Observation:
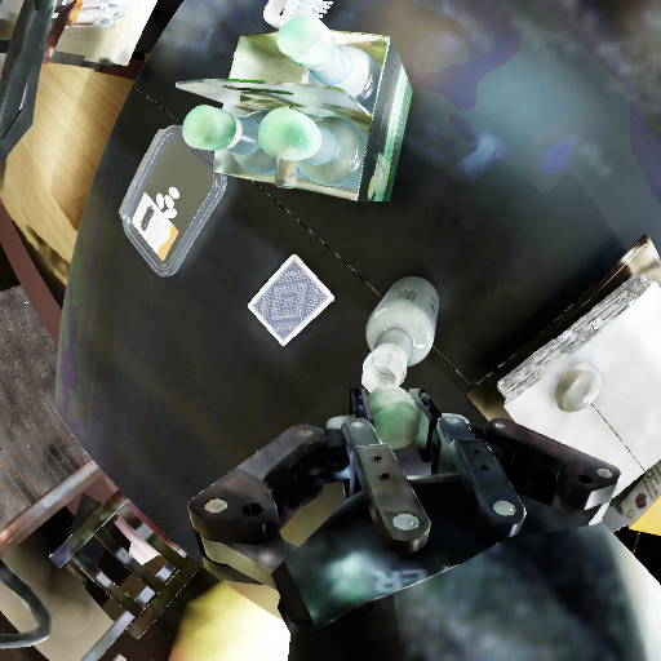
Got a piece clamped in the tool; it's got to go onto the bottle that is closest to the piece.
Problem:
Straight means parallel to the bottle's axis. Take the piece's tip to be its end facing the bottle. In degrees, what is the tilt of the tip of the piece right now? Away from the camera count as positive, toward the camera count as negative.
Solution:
+14°
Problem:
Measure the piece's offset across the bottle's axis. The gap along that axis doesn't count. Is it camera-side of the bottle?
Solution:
No.
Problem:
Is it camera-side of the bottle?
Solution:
No.
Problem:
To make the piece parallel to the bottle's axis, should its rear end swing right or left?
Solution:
left
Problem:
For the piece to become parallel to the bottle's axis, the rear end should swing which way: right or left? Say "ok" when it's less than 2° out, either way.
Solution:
left
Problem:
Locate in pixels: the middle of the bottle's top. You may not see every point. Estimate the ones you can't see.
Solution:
[380, 380]
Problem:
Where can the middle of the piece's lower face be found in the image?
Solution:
[387, 408]
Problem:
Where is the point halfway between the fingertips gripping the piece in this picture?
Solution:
[385, 407]
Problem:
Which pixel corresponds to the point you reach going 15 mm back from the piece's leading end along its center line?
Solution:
[393, 422]
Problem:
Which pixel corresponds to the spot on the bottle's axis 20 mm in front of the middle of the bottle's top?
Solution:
[371, 400]
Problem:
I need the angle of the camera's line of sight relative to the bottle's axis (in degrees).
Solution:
31
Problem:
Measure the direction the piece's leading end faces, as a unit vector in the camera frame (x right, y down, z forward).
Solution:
[-0.02, -0.22, 0.98]
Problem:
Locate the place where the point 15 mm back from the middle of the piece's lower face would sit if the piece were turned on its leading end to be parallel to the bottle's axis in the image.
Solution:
[381, 425]
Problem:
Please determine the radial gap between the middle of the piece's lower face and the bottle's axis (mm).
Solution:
11
